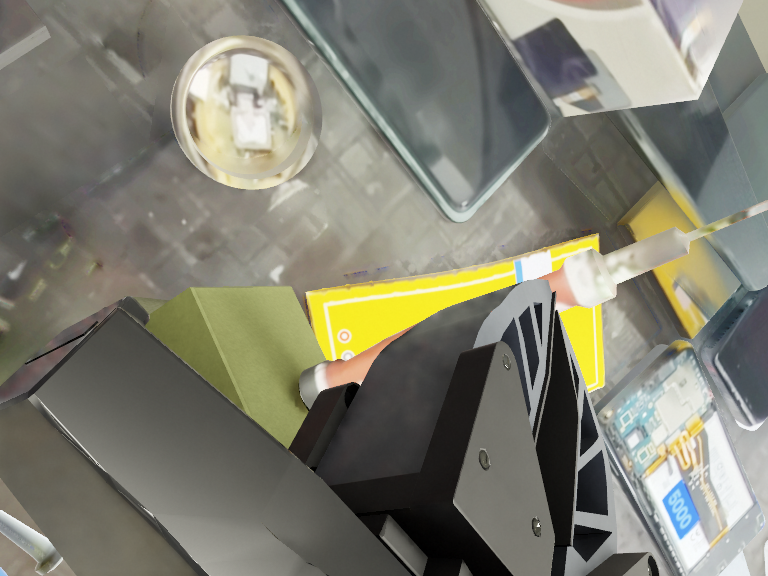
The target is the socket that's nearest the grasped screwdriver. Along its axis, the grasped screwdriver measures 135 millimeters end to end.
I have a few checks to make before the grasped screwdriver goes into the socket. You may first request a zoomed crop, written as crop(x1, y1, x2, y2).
crop(240, 340, 380, 480)
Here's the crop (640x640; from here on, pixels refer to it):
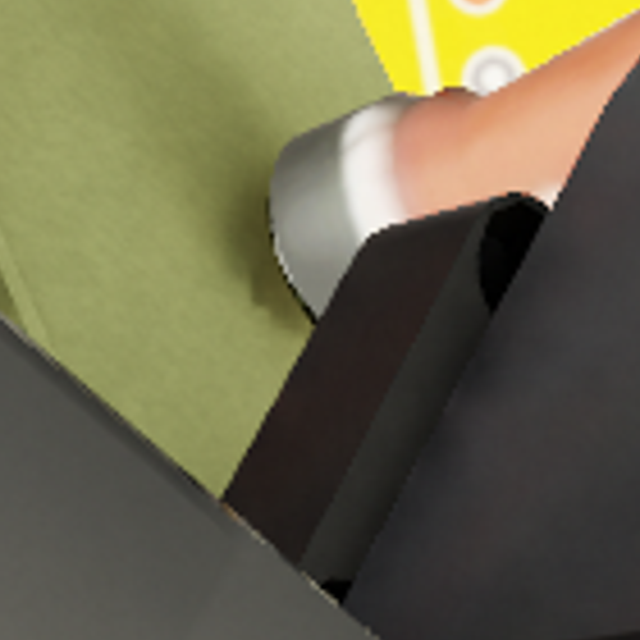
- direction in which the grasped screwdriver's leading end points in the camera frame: [-0.82, 0.39, 0.42]
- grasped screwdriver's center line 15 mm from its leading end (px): [485, 177]
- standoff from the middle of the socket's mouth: 2 mm
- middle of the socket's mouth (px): [340, 260]
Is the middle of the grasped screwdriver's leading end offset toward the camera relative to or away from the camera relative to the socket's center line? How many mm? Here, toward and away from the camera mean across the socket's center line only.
6 mm toward
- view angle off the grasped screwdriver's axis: 55°
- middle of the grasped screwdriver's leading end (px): [311, 248]
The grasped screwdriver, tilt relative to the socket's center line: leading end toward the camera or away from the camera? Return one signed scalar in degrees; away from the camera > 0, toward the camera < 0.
5
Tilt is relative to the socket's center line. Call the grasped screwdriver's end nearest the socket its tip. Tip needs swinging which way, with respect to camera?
Toward the camera.
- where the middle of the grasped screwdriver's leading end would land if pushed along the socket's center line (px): [288, 261]
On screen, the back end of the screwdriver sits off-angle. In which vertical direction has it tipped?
Down
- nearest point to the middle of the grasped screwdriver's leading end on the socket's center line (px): [362, 248]
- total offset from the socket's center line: 6 mm
